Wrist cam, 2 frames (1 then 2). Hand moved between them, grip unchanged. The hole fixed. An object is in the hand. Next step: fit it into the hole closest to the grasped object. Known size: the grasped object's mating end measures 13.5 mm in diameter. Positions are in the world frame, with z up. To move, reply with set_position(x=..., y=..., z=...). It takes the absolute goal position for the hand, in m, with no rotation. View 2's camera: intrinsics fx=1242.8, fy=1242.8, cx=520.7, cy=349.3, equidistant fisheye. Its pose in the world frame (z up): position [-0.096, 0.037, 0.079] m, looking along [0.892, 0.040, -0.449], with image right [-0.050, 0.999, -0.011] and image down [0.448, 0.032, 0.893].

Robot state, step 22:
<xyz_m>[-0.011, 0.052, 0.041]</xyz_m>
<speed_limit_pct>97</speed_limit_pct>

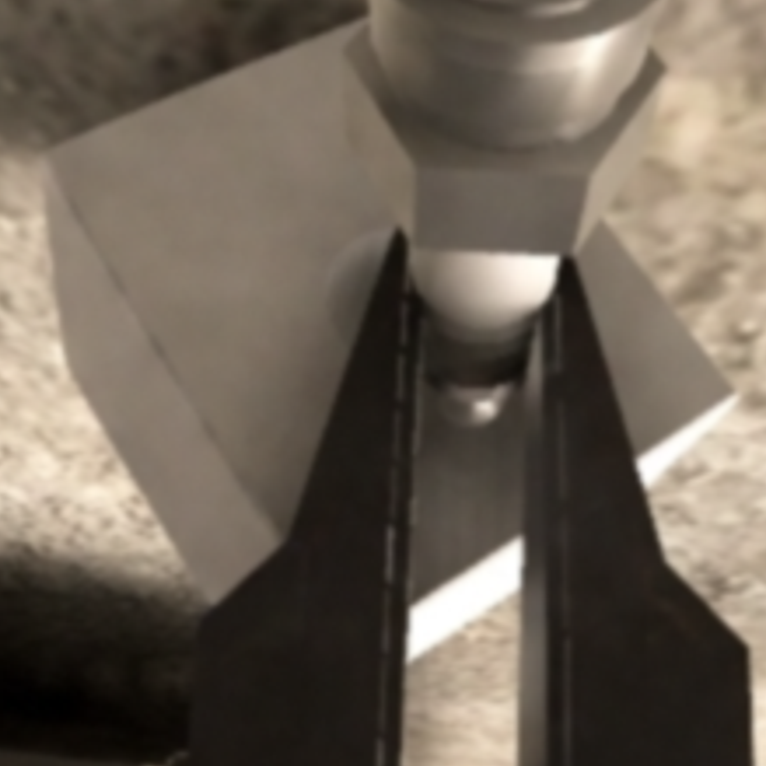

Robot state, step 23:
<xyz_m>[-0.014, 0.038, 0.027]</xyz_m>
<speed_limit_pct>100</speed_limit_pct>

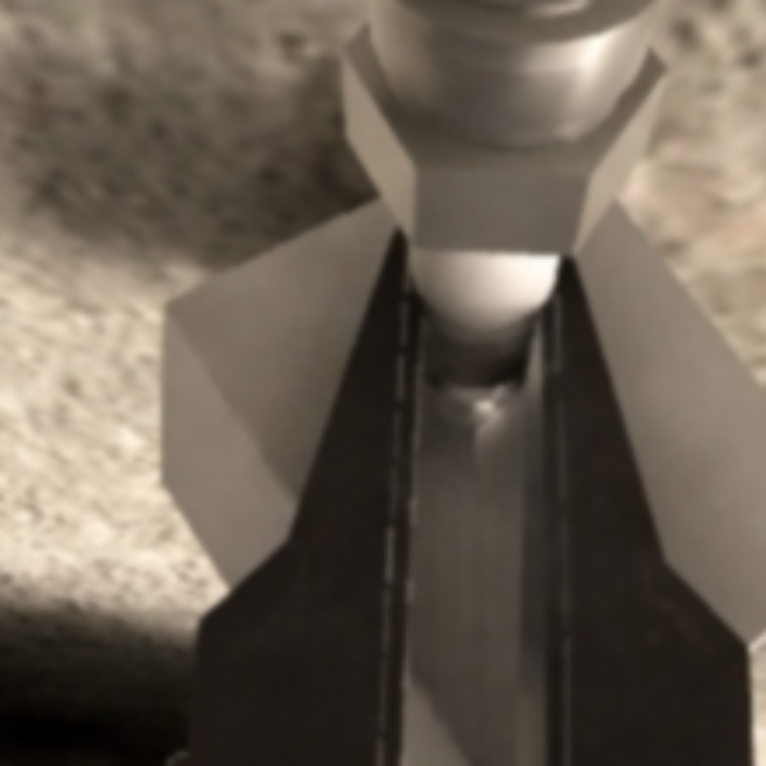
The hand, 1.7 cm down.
set_position(x=-0.014, y=0.038, z=0.010)
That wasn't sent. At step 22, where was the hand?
[-0.011, 0.052, 0.041]
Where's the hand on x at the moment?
-0.014
